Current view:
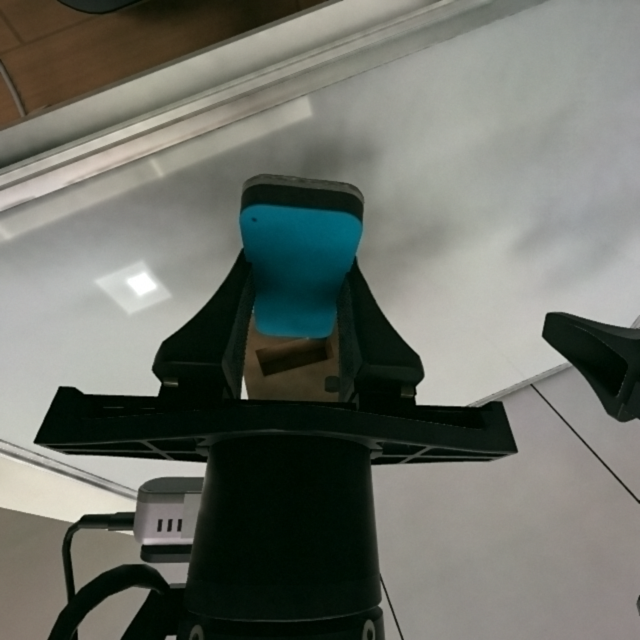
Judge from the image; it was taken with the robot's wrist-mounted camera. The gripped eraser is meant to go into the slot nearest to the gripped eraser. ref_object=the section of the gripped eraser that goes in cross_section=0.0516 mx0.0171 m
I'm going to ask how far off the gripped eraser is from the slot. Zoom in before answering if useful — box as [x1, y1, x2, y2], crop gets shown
[170, 160, 420, 410]
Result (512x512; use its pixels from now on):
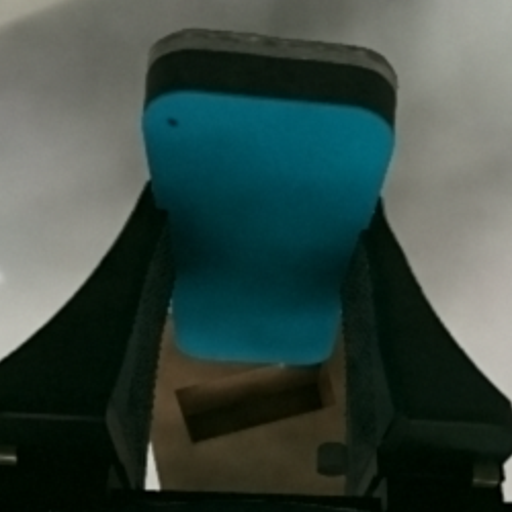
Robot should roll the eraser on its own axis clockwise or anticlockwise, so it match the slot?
anticlockwise
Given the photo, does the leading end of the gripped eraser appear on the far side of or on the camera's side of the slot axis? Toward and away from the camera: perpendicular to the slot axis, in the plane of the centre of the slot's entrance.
far side
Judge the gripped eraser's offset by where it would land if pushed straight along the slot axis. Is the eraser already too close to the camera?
No
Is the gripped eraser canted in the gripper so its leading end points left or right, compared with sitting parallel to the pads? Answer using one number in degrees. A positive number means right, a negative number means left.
0
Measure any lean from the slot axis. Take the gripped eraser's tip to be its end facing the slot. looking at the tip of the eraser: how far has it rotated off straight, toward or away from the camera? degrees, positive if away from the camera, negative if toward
-2°
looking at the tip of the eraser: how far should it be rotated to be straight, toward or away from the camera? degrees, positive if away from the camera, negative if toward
+2°
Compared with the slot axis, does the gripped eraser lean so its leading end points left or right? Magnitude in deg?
left, 2°
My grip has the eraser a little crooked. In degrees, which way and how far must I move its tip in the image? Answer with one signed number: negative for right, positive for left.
-2°
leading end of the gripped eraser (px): (255, 339)
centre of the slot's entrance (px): (258, 397)
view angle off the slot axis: 21°
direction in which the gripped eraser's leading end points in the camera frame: [-0.10, 0.48, 0.87]
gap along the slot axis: 20.9 mm
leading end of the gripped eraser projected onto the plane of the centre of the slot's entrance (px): (254, 365)
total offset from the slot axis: 12.2 mm
